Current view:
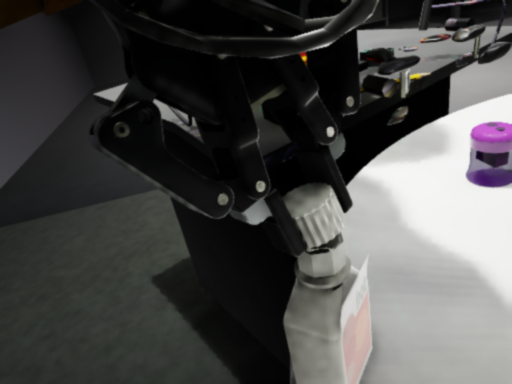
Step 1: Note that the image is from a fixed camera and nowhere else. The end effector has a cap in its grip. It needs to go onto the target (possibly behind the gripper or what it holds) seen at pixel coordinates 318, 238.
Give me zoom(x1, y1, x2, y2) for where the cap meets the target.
zoom(250, 180, 360, 290)
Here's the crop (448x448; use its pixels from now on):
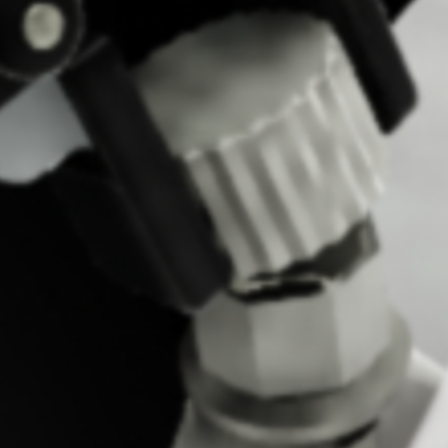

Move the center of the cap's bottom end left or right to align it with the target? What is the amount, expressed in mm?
Right, 0.7 mm

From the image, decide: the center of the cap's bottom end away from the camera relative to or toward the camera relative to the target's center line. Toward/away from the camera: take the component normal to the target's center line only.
Toward

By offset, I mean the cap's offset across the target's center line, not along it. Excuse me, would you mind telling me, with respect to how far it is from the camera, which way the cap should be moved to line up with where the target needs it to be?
Farther from the camera

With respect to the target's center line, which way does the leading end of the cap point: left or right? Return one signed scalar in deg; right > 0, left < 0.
15

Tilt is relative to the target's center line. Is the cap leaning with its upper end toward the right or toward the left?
Its upper end is leaning toward the left.

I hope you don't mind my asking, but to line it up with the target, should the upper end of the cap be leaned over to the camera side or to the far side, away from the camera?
Camera side
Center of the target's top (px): (278, 239)
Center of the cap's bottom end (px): (267, 197)
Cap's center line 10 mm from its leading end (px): (238, 135)
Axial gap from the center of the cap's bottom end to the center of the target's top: 9.8 mm
